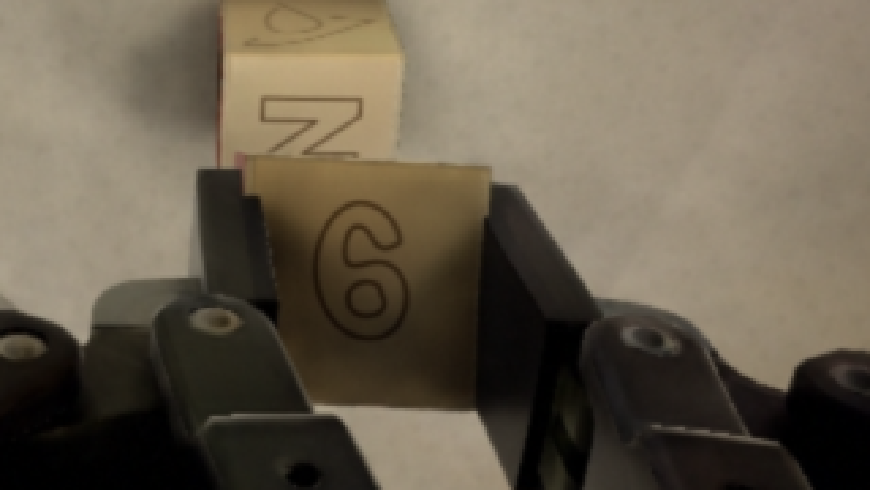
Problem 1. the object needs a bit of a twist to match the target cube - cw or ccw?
ccw
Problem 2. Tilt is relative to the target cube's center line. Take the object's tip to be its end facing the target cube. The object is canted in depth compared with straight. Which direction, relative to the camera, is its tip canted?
Away from the camera
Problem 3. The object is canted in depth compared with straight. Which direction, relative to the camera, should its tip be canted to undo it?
Toward the camera
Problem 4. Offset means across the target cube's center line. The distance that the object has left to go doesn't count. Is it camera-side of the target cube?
No.
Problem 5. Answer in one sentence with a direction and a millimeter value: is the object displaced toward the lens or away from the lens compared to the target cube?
It is displaced 2.4 mm away from the lens.
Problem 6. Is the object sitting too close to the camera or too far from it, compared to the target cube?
Too far
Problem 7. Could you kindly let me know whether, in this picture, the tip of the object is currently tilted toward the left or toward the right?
The tip is tilted toward the left.
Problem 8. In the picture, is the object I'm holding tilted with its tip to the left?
Yes
